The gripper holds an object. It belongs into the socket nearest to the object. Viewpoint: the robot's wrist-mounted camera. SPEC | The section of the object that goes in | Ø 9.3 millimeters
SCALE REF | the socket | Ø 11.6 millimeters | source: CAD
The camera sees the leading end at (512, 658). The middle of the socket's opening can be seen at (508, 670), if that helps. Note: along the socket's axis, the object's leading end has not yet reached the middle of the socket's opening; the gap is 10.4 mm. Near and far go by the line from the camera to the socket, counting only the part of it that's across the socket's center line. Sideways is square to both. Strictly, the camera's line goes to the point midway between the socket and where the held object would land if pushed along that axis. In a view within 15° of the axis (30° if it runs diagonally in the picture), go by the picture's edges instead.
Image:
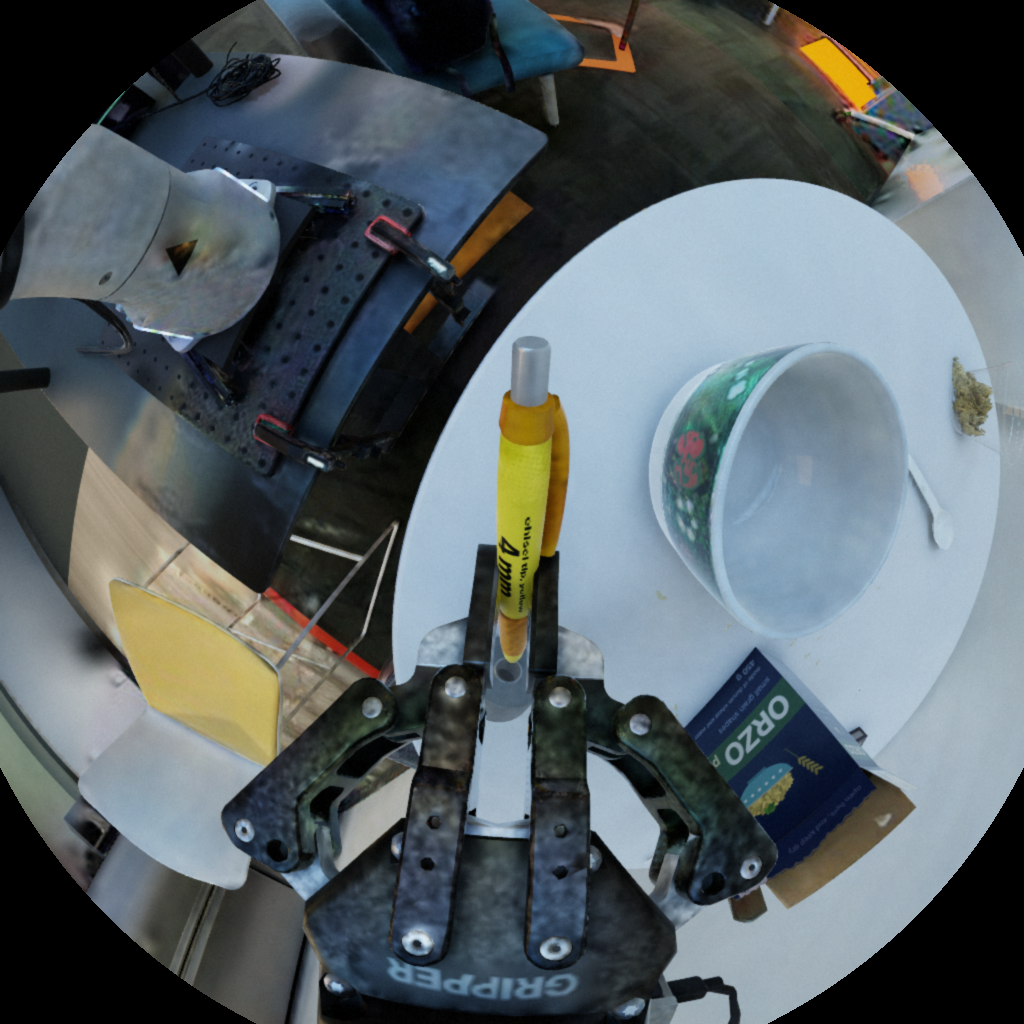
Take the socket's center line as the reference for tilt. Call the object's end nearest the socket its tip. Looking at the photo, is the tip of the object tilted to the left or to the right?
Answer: To the right.
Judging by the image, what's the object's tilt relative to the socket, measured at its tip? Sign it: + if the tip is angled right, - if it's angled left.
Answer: 9°
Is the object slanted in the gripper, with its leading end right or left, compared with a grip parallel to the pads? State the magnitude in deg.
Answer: 0°
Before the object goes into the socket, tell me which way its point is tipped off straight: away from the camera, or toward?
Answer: Away
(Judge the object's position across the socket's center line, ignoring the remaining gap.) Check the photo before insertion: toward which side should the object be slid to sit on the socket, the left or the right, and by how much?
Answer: The right, 1.1 mm
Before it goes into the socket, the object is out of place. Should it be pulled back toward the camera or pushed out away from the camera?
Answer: Pulled back
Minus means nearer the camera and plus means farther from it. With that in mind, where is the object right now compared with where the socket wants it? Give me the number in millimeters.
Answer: +1.4 mm
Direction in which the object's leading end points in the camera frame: [-0.02, 0.67, 0.74]
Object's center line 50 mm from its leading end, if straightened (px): (544, 599)
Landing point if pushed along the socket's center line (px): (507, 666)
